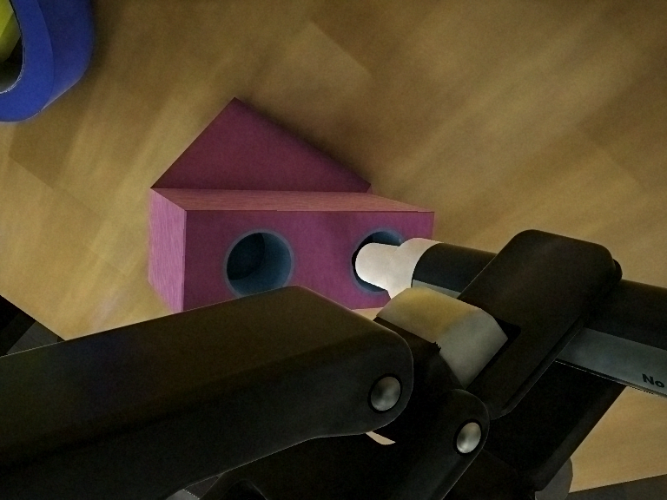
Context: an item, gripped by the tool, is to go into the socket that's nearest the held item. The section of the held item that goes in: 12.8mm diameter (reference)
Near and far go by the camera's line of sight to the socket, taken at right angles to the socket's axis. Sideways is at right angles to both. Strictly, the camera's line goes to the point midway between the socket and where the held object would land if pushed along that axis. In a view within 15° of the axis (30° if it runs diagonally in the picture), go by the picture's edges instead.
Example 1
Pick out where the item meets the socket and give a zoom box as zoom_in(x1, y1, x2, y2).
zoom_in(220, 150, 500, 430)
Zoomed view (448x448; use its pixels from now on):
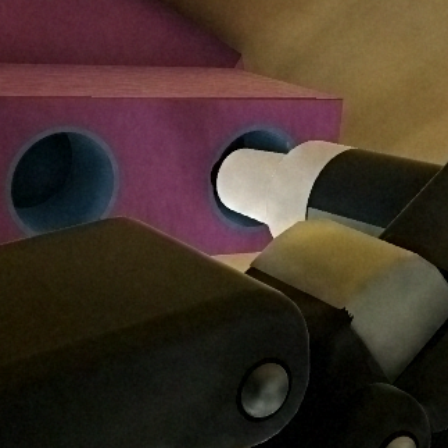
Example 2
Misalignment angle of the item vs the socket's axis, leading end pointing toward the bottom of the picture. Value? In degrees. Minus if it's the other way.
6
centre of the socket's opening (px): [256, 178]
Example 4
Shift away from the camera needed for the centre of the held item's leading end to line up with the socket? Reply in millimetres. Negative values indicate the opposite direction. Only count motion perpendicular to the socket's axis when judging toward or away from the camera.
12
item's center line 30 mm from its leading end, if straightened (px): [316, 219]
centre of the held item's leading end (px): [218, 173]
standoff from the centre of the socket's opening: 7 mm
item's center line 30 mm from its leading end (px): [344, 207]
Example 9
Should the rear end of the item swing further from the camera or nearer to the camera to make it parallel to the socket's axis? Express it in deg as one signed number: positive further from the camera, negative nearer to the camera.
-8
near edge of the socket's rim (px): [218, 161]
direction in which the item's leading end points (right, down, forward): [-0.60, -0.16, 0.79]
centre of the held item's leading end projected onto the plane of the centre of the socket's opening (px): [200, 165]
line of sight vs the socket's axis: 34 degrees
